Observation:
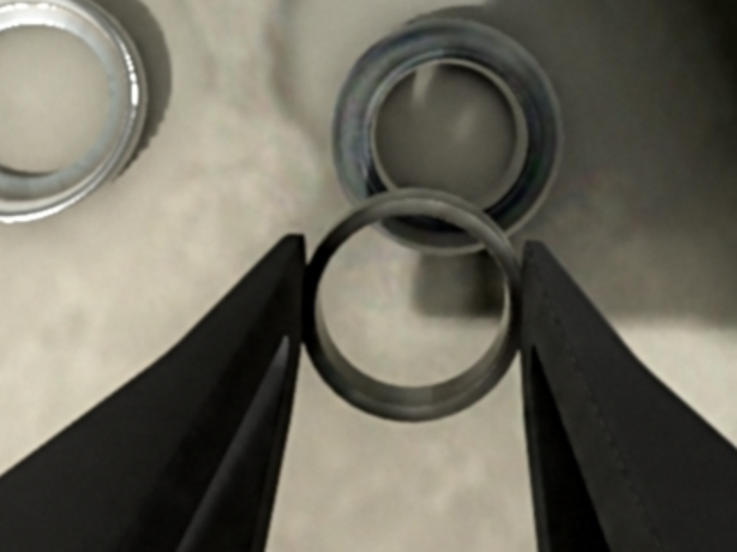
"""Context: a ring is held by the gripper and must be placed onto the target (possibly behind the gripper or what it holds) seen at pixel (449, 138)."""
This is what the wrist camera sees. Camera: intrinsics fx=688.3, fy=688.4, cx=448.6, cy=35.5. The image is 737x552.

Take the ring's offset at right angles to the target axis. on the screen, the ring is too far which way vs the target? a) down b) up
a
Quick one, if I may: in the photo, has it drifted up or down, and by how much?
Down, 24.0 mm
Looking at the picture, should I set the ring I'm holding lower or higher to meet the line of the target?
higher
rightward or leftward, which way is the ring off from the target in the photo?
leftward
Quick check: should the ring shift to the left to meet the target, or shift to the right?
It should shift to the right.
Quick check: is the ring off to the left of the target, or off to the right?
It's off to the left.
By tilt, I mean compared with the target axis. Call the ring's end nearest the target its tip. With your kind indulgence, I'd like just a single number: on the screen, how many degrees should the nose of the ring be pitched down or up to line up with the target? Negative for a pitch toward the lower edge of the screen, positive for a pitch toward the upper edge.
-7°
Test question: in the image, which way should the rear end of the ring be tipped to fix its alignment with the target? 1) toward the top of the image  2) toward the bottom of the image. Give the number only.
1
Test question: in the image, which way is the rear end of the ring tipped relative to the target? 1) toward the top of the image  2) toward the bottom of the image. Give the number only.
2
